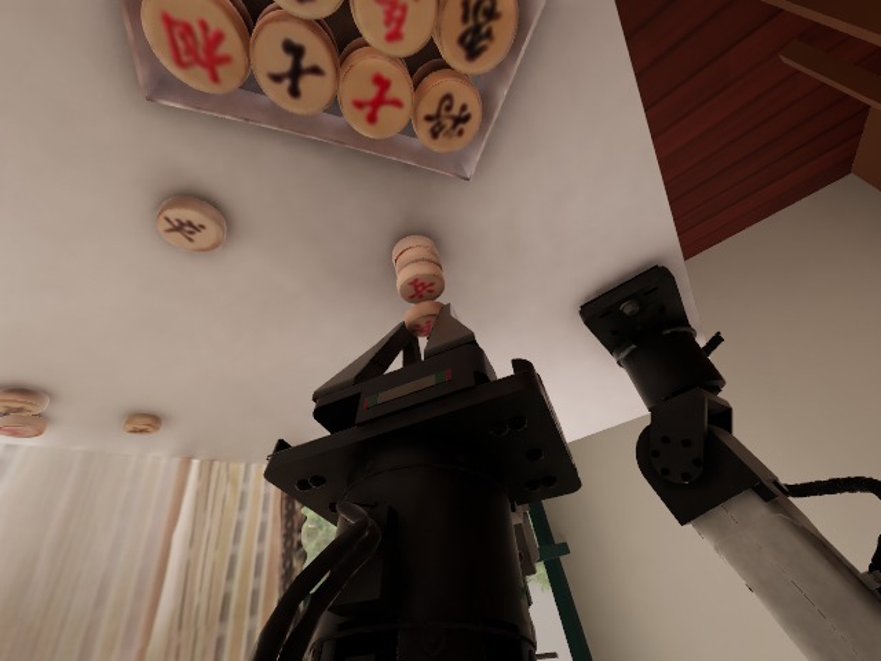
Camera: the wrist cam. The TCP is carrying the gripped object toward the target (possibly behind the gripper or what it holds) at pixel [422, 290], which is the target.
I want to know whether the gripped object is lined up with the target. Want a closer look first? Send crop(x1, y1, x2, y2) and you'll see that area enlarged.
crop(330, 240, 470, 380)
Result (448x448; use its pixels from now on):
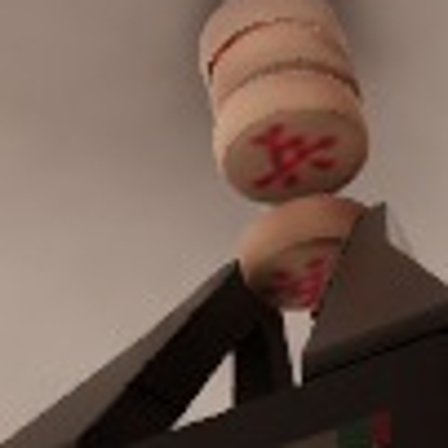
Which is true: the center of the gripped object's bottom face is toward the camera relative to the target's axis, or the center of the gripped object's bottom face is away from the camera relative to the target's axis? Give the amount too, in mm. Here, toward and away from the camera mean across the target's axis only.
17.1 mm away
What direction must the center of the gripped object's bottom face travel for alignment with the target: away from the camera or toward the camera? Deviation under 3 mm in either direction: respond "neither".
Toward
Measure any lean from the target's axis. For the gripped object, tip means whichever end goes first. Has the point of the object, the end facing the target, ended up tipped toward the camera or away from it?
Toward the camera
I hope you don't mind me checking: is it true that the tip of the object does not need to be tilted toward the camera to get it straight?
Yes
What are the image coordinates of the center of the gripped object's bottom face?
(308, 232)
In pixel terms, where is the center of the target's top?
(296, 162)
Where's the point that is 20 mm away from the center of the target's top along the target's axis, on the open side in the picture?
(315, 252)
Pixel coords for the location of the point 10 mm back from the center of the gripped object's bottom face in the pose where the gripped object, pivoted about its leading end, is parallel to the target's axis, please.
(317, 275)
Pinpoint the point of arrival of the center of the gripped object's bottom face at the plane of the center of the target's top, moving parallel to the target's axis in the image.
(306, 222)
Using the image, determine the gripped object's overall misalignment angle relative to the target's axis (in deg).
5
